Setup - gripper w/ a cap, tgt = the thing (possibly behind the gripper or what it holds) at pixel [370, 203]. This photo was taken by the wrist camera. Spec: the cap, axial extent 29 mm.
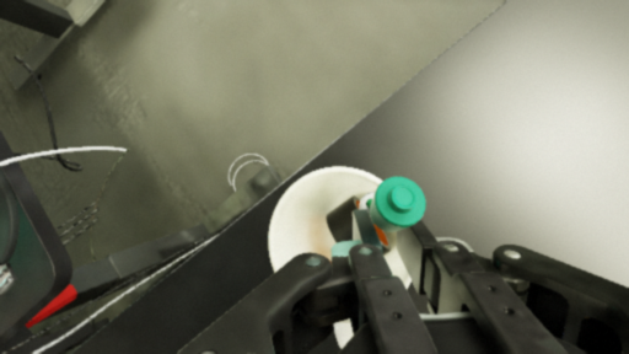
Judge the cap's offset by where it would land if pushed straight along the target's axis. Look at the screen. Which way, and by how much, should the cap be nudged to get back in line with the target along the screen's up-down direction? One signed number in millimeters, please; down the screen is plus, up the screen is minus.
-2.9 mm

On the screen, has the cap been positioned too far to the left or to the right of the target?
It has been positioned too far to the right.

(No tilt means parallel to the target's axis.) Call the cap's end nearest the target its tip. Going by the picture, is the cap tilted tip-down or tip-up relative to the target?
tip-down

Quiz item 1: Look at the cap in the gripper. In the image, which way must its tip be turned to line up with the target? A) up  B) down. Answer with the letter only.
A

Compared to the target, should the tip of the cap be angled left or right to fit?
Right.
